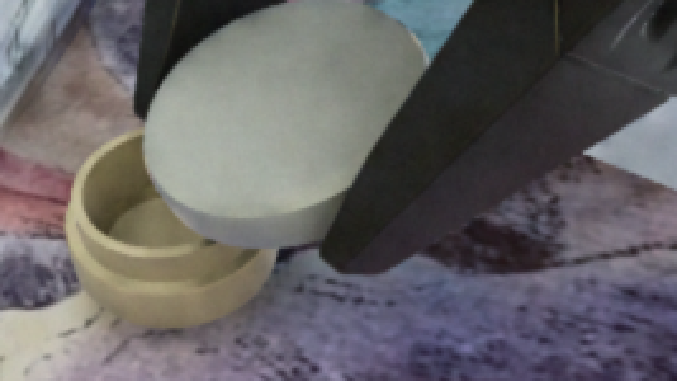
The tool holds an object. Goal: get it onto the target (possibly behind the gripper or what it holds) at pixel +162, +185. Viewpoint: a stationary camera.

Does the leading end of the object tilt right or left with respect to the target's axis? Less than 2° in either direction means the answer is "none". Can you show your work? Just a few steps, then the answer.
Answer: Leading end at [284, 135]
10 mm back along its center line: [265, 95]
If it were straight, that would be at [285, 82]
The difference has a component of 21.1 px left
At about 7.69 px/mm, that's 21.1 / 7.69 = 2.7 mm
Its top leans asin(2.7 / 10) = 16° that way, so its leading end points right
Answer: Right
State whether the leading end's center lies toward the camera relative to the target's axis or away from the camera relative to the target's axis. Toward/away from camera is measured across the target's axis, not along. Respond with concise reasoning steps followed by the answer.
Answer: Leading end at [284, 135], target at [162, 185]
Gap along the axis ≈ 16.2 mm
Pushed straight on, it lands at [282, 208]
Its miss has a component of 32.5 px toward the camera
Scale that way ≈ 4.18 px/mm
Offset = 32.5 / 4.18 = 7.8 mm
Answer: Toward
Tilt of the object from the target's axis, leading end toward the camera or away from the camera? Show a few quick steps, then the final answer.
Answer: If it were straight, the object would be seen about 48° from end-on
It's seen about 39° from end-on
Its top leans 48 - 39 = 9° toward the camera, so its leading end points away from the camera
Answer: Away
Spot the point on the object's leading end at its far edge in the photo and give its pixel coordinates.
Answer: [267, 43]
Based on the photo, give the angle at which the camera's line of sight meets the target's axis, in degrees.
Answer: 45°
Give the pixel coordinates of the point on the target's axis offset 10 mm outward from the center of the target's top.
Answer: [157, 144]
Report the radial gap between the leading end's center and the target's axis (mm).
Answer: 20.9 mm
